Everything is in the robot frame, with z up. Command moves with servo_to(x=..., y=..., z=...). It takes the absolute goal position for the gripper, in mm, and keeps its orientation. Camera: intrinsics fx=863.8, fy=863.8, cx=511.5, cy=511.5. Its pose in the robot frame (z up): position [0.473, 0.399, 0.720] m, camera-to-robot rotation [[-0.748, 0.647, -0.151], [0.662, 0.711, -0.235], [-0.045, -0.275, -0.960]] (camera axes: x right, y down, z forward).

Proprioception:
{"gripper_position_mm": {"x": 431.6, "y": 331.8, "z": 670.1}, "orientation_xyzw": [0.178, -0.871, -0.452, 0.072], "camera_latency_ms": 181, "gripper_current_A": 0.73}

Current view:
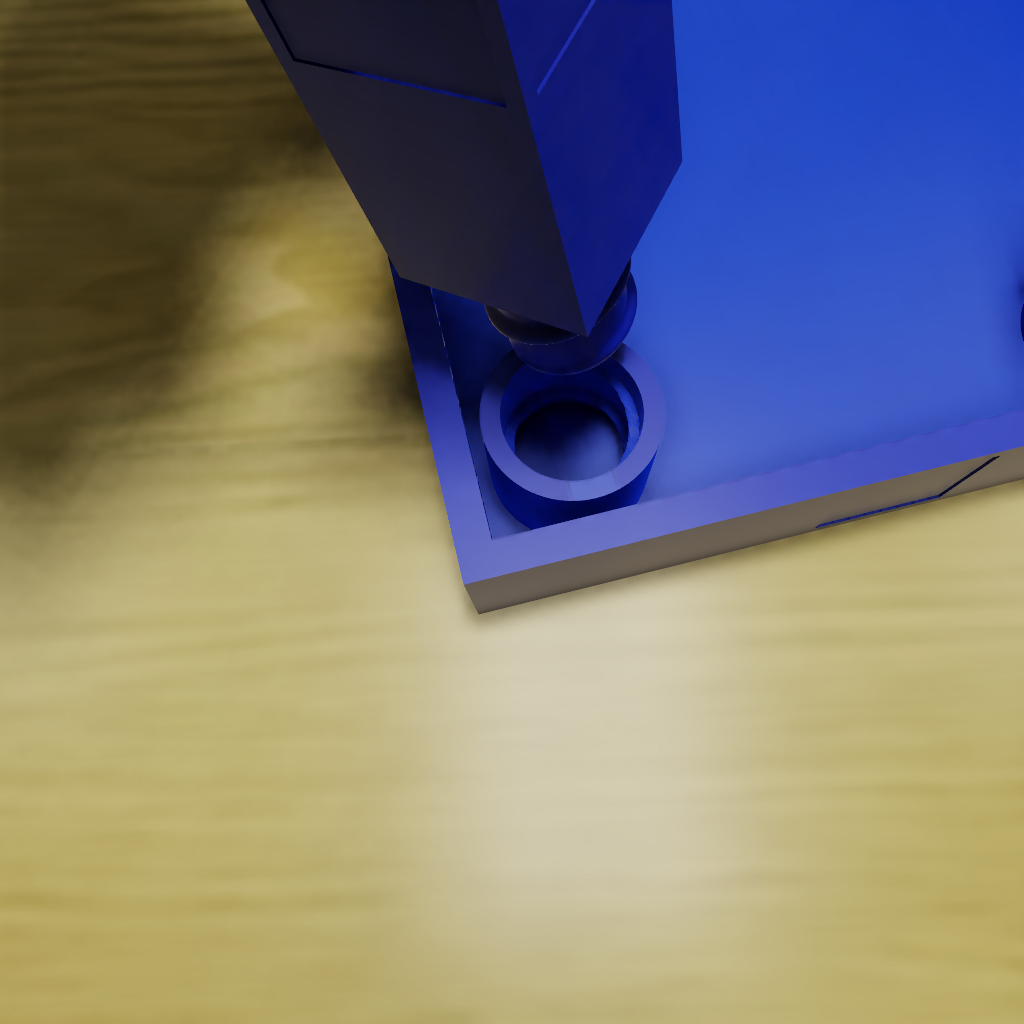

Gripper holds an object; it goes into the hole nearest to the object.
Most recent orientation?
[0.178, -0.871, -0.452, 0.072]
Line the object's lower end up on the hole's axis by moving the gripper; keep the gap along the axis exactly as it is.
servo_to(x=438.9, y=340.6, z=670.1)
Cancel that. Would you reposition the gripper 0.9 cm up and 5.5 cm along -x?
servo_to(x=376.6, y=331.8, z=679.1)
